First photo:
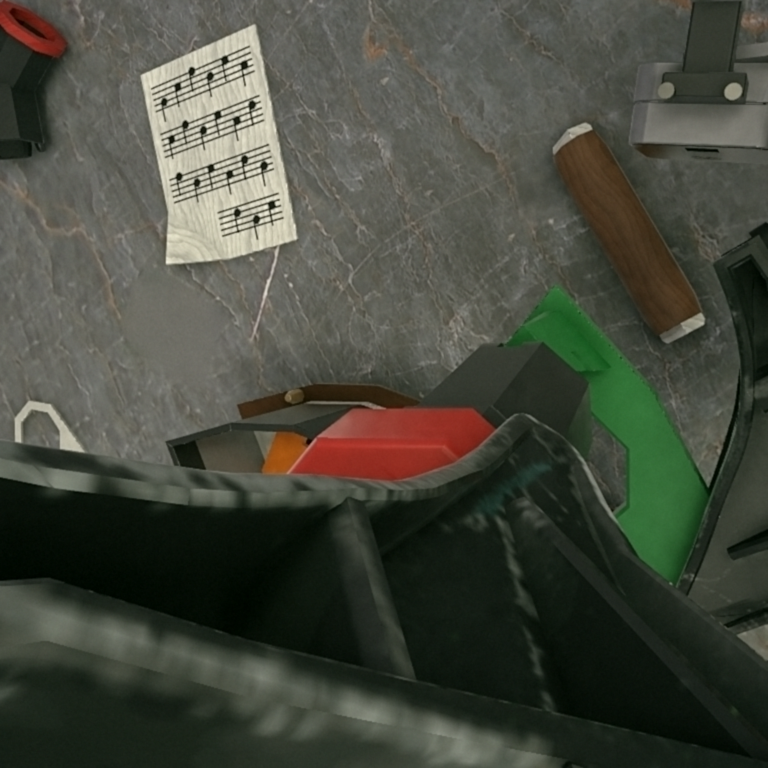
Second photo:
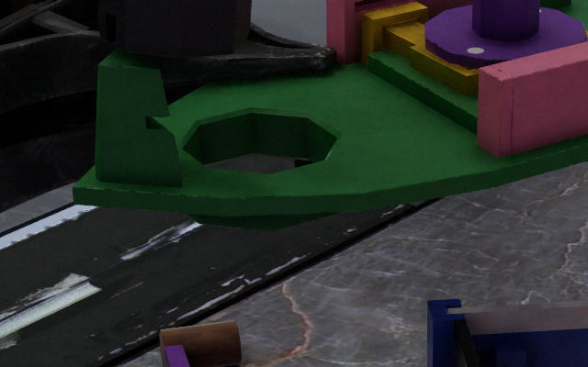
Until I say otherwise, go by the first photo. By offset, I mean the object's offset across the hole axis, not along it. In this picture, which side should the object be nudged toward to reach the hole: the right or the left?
It should be nudged toward the right.

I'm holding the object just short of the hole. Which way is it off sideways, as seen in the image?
Left.

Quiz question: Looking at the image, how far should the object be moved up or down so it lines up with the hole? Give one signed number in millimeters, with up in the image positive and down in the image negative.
-28 mm

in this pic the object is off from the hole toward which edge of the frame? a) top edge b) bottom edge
a

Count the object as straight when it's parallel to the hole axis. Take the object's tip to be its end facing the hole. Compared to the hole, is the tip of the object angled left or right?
Left.

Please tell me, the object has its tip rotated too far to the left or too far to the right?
Too far to the left.

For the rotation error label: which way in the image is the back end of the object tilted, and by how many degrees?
Right, 5°

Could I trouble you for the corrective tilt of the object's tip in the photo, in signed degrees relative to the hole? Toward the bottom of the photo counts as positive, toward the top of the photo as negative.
+9°
